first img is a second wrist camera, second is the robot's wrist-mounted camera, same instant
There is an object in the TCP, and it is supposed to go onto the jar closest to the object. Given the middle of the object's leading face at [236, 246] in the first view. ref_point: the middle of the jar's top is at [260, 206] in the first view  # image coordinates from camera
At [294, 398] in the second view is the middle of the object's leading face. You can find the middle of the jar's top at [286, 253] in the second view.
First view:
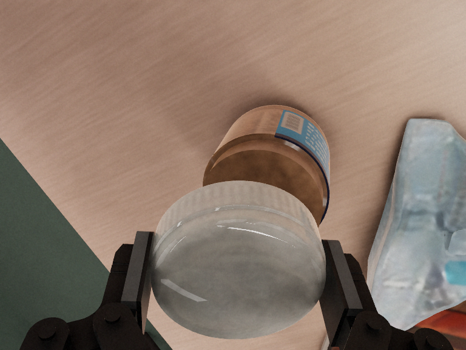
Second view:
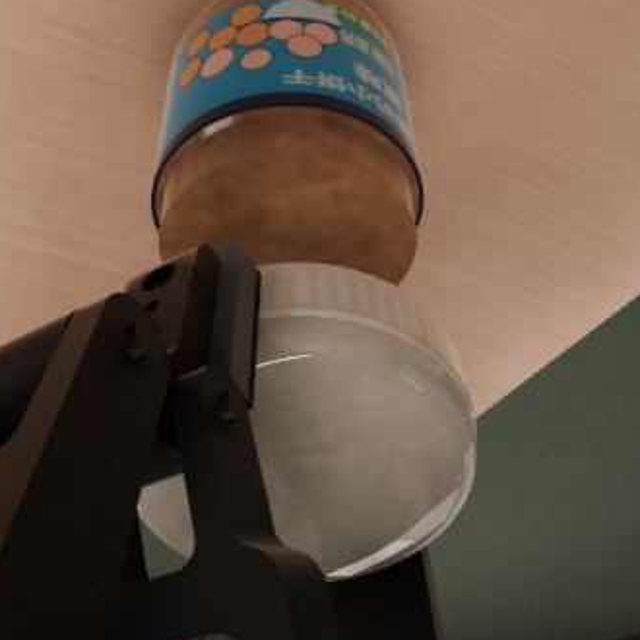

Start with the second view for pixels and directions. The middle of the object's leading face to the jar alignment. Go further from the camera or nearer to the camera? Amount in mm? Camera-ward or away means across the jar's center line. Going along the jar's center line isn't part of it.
Nearer, 4.5 mm

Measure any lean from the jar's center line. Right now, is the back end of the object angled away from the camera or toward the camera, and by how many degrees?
Toward the camera, 16 degrees

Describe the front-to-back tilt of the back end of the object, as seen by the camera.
Leaning toward the camera

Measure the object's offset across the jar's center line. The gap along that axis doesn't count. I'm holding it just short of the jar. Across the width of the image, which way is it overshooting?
To the right.

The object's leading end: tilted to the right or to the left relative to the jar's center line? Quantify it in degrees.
0 degrees
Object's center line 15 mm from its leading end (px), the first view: [238, 272]
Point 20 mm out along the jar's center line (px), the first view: [253, 227]
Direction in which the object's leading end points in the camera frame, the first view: [-0.03, -0.58, 0.82]
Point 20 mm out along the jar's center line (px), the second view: [287, 320]
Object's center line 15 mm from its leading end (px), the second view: [296, 451]
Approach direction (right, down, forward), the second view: [0.01, -0.79, 0.61]
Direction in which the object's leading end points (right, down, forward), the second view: [0.02, -0.59, 0.81]
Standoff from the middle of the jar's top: 37.6 mm
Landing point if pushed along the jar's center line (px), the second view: [291, 265]
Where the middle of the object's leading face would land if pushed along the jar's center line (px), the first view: [251, 203]

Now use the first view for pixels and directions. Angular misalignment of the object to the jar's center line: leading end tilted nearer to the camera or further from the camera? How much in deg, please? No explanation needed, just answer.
Nearer, 6 degrees
